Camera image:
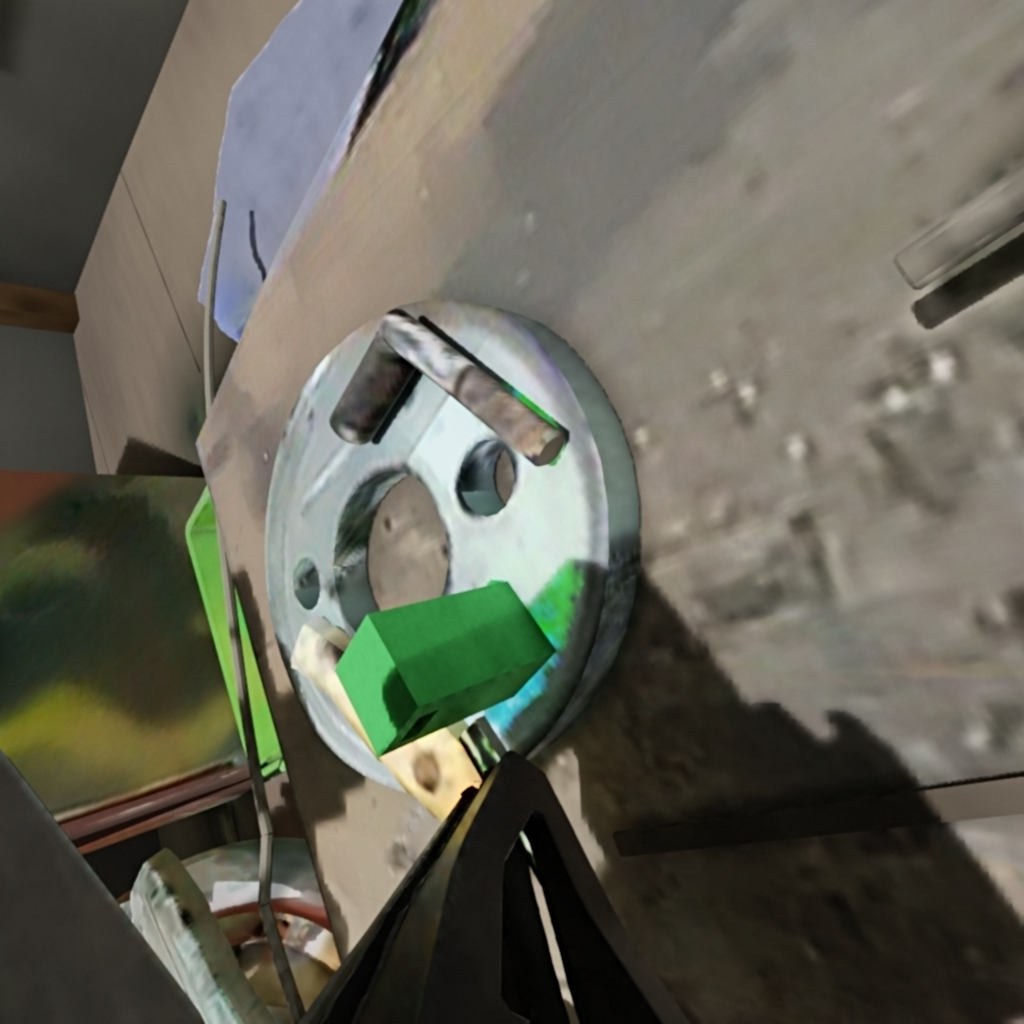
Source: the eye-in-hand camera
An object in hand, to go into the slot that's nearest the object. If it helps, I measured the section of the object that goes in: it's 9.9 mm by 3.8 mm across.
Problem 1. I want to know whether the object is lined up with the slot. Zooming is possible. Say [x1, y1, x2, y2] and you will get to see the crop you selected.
[370, 610, 540, 780]
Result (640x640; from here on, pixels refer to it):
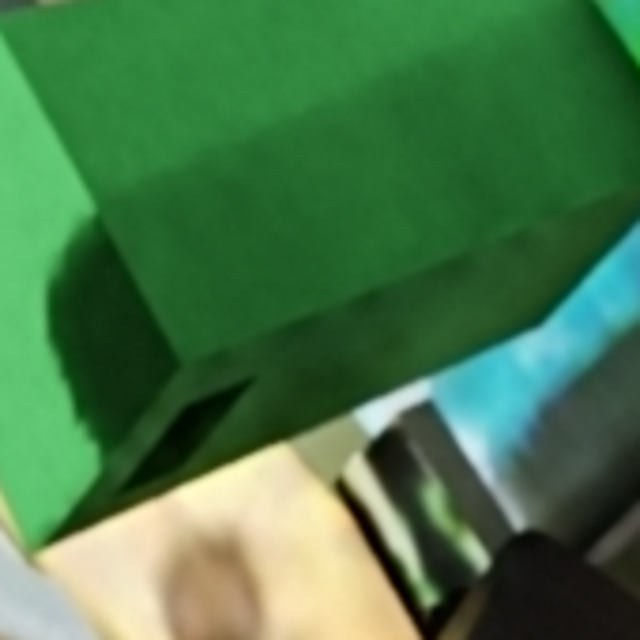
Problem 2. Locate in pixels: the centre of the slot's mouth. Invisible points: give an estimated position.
[183, 438]
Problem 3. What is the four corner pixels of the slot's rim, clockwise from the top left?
[184, 405], [259, 374], [182, 468], [108, 501]
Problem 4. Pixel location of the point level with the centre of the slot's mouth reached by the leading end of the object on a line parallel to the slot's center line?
[346, 381]
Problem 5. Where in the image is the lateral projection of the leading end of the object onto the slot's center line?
[218, 502]
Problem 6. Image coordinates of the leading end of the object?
[380, 439]
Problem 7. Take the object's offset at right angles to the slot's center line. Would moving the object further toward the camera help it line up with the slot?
Yes
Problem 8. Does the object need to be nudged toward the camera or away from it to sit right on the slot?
Toward it
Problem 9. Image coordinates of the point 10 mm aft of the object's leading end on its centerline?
[460, 573]
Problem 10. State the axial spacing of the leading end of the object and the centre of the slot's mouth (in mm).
4.5
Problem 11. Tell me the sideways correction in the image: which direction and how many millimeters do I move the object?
Left, 10.6 mm
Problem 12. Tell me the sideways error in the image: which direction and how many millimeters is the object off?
Right, 10.6 mm
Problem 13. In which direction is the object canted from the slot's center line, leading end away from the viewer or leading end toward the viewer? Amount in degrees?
0 deg
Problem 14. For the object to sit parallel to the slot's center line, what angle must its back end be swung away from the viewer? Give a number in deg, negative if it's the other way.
0
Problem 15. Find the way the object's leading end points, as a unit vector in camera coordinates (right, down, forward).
[-0.55, -0.72, 0.43]
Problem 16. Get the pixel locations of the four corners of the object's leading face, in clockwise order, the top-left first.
[392, 412], [433, 393], [369, 464], [328, 484]
